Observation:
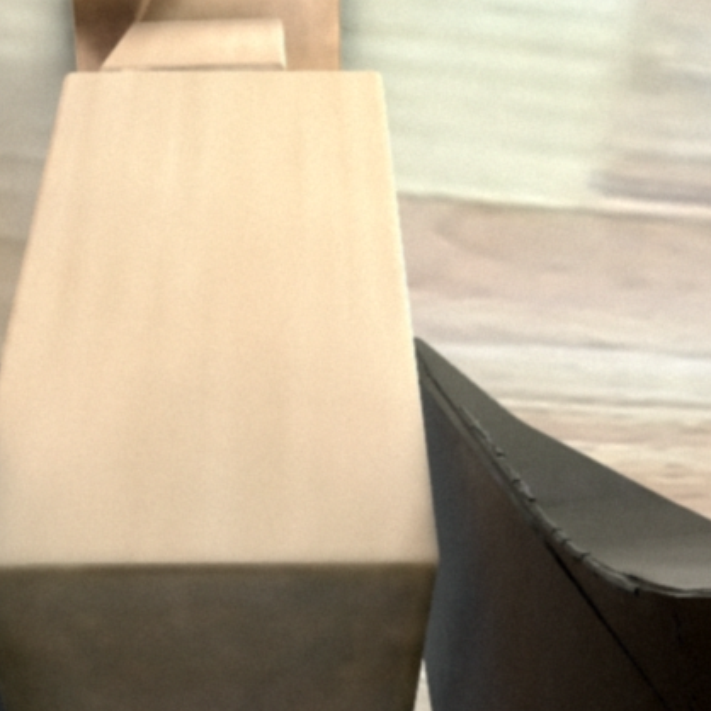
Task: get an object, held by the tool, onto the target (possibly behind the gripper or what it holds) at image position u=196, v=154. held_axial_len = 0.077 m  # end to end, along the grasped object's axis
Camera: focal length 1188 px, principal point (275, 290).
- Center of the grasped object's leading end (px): (229, 197)
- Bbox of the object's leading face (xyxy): [63, 66, 382, 306]
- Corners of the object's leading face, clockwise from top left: (63, 70), (382, 66), (369, 303), (101, 306)

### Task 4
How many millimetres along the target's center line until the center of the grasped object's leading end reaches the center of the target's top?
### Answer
Can't tell exactly when looking along the axis: probably 23 to 44 mm. A side view would help.
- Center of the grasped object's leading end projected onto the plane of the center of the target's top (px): (235, 145)

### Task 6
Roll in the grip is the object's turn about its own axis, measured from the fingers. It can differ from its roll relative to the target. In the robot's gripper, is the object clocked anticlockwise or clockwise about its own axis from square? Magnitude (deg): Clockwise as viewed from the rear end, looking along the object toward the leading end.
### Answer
Anticlockwise, 1°

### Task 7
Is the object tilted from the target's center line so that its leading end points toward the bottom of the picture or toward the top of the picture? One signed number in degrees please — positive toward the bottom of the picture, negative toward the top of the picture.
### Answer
-22

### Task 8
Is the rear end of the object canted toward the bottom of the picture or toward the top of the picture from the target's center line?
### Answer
Down

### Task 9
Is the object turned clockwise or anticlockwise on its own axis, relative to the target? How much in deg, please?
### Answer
Clockwise, 1°

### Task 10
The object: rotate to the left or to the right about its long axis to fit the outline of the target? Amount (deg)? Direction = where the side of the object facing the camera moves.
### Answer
Left, 1°

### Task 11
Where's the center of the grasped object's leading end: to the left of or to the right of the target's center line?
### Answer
Right

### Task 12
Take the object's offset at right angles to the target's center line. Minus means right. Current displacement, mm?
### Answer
-7 mm

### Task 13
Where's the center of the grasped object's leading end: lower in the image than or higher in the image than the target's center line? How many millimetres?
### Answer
Higher, 2 mm

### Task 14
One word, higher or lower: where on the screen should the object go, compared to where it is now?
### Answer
lower

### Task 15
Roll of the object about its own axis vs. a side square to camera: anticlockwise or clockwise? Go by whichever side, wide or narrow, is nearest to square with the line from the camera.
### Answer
Anticlockwise
